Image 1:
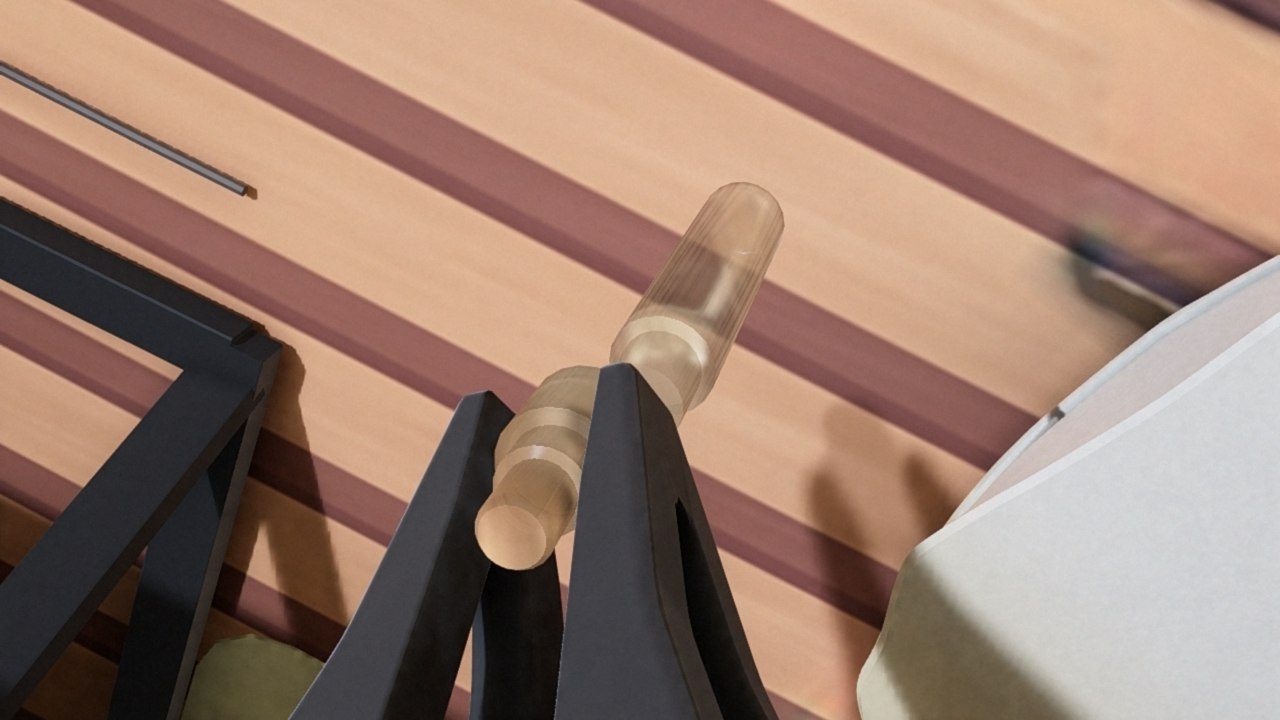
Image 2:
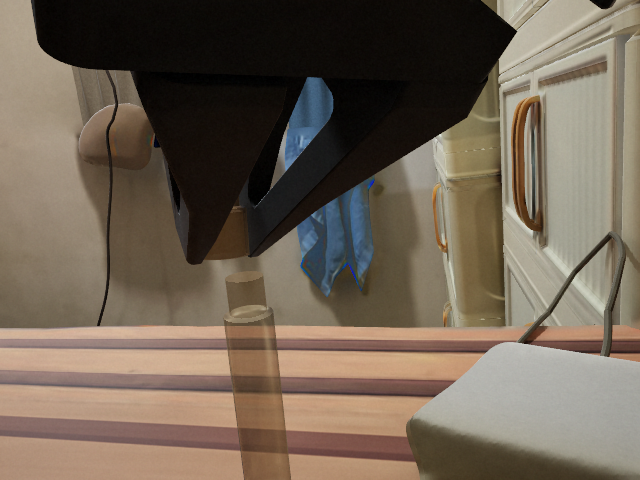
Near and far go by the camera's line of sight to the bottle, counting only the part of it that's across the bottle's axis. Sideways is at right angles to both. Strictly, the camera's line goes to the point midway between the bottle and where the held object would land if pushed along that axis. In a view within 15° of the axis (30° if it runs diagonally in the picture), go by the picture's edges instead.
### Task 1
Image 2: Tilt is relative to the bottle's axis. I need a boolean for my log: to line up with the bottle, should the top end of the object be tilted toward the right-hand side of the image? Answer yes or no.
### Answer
no
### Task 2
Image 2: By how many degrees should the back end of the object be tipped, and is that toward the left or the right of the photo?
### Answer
3°, toward the left.
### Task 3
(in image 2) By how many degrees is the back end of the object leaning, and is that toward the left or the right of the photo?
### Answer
3°, toward the right.
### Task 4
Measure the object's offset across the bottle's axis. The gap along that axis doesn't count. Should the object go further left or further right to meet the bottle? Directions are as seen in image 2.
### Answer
right
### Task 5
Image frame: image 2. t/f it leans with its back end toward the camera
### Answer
false
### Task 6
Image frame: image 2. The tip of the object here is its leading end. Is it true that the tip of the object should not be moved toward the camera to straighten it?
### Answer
Yes
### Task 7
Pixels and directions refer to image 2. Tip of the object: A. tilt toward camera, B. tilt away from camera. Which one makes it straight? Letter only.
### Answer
B
